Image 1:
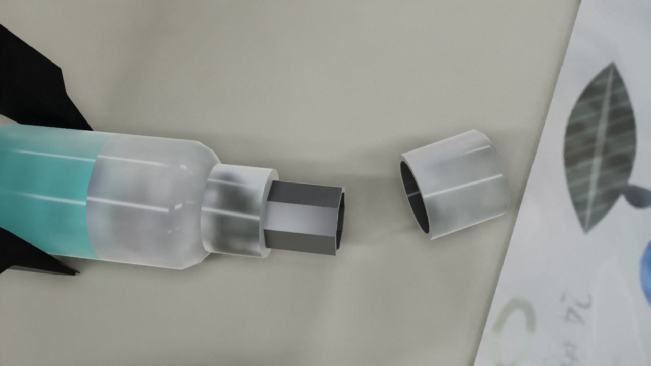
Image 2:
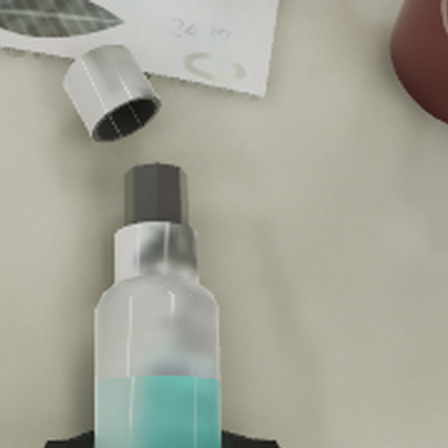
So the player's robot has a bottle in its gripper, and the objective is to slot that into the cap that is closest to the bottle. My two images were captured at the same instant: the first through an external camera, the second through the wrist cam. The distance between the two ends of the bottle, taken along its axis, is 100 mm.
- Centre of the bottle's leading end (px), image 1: (340, 220)
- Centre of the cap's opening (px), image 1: (414, 197)
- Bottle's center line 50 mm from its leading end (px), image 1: (165, 202)
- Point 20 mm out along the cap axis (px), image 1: (346, 221)
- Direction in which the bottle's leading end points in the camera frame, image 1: [0.99, 0.10, -0.13]
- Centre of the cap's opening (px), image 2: (126, 119)
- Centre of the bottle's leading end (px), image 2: (155, 175)
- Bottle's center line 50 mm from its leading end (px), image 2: (157, 333)
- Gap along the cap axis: 21.4 mm
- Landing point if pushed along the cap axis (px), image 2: (124, 121)
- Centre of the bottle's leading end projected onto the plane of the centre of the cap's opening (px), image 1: (413, 195)
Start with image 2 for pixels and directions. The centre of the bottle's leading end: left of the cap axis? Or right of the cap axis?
Left
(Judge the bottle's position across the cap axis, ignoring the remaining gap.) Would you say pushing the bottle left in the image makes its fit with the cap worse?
Yes
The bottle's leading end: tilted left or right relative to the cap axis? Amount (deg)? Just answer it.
Right, 26.5 degrees
